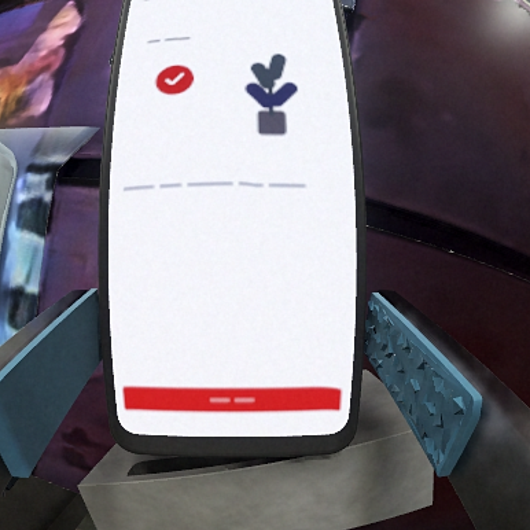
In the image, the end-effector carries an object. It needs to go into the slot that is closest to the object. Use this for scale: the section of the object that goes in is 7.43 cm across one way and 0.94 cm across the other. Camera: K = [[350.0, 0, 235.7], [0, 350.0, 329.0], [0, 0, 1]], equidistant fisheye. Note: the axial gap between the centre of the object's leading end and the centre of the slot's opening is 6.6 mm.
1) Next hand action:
Swing the object's rear end 12.1 deg left and 3.7 deg to the far side, pivoting on its leading end. Roll it 3.6 deg clockwise, as seen from its rear end. Shift the object 1 mm left and 12 mm to the far side. Then push it straight in.
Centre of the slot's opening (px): (231, 456)
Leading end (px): (233, 452)
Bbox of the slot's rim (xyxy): [125, 427, 345, 476]
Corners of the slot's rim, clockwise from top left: (135, 461), (338, 427), (345, 441), (125, 476)
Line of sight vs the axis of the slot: 64.0 deg
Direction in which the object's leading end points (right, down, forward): [0.00, 0.99, 0.14]
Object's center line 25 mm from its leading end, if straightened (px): (213, 375)
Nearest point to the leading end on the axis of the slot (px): (226, 439)
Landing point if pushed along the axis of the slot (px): (237, 471)
